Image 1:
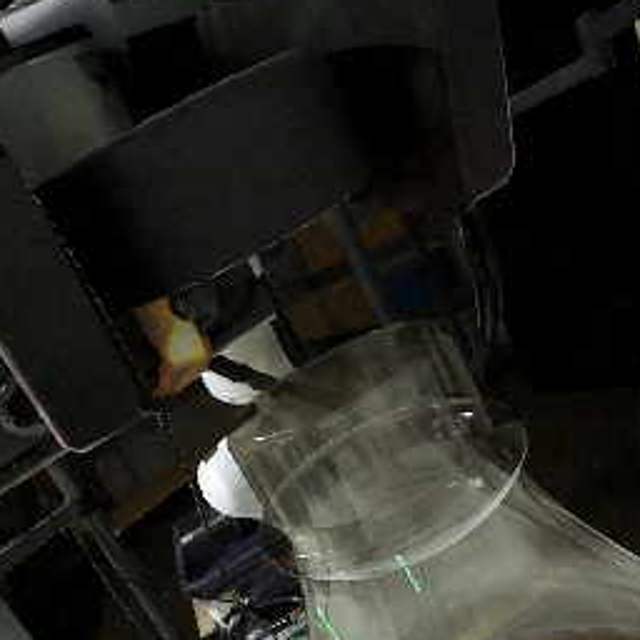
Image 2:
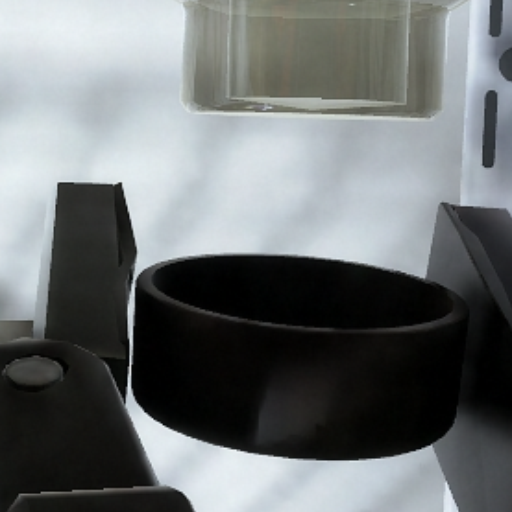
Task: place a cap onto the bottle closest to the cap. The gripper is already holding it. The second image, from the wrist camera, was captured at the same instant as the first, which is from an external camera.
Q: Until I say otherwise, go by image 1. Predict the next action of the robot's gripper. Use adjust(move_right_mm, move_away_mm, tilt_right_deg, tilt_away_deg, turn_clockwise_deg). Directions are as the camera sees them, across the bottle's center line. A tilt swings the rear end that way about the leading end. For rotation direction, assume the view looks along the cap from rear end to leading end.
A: adjust(2.6, -4.4, -2, 8, 0)
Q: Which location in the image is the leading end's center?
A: (228, 239)
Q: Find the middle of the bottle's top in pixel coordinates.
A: (329, 375)
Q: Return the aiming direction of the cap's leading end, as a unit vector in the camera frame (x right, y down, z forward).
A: [0.42, 0.81, 0.42]
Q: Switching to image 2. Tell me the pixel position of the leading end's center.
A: (301, 288)
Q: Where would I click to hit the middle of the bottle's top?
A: (309, 116)
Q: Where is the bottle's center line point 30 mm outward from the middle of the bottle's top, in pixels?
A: (295, 433)
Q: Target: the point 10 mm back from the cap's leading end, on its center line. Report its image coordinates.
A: (291, 393)
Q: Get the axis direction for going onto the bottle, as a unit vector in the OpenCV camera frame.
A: [0.04, -1.00, -0.06]
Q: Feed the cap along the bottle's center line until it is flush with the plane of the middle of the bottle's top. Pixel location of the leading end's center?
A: (309, 115)
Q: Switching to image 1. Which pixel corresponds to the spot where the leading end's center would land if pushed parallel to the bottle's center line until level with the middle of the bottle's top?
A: (302, 378)
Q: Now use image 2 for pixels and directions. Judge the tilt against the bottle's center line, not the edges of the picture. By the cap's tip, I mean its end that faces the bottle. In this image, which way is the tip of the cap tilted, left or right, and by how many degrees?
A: Right, 2 degrees
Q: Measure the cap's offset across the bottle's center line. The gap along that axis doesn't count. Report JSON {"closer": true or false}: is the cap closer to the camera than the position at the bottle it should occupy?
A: {"closer": true}
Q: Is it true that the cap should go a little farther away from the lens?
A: Yes
